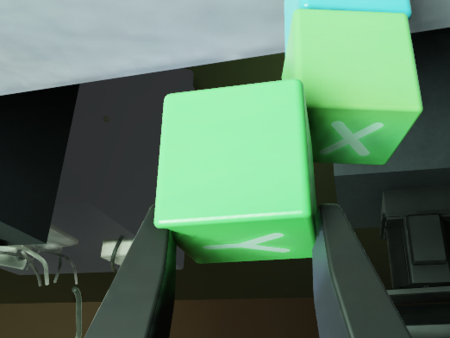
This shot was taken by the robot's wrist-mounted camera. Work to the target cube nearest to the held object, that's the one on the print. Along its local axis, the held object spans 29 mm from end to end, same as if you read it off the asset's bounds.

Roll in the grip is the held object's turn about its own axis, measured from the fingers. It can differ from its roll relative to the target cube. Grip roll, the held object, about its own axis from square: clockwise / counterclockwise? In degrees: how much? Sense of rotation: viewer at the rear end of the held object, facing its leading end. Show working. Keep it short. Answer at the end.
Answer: Across its leading end, its midline runs from (183, 127) to (307, 114)
Square in the fingers, that would run from (180, 119) to (307, 121)
So it's rolled about 13° counterclockwise
Final answer: 13° counterclockwise
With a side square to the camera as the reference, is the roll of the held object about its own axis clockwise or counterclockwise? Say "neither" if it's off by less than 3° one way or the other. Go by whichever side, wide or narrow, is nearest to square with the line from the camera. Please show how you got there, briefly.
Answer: Across its leading end, its midline runs from (183, 127) to (307, 114)
Square to the camera, that would run from (180, 121) to (307, 120)
So it's rolled about 11° counterclockwise
Final answer: counterclockwise
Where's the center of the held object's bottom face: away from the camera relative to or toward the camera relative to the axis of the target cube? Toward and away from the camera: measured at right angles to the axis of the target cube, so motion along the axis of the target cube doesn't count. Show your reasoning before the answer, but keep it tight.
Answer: Leading end at (244, 120), target cube at (346, 139)
Gap along the axis ≈ 1.4 mm
Pushed straight on, it lands at (244, 115)
Its miss has a component of 28.2 px toward the camera
Scale that way ≈ 2.11 px/mm
Offset = 28.2 / 2.11 = 13.4 mm
Final answer: toward
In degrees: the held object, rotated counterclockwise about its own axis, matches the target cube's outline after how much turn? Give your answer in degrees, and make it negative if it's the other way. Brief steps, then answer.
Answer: Across its leading end, its midline runs from (183, 127) to (307, 114)
Matched to the target cube, that would run from (180, 119) to (307, 121)
So it's rolled about 13° counterclockwise
Final answer: -13
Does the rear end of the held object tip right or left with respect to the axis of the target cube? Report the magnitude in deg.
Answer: 1° right
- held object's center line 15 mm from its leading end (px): (244, 180)
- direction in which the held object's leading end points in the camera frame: [-0.01, -0.90, 0.43]
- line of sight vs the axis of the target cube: 61°
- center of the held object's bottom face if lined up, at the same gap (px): (346, 144)
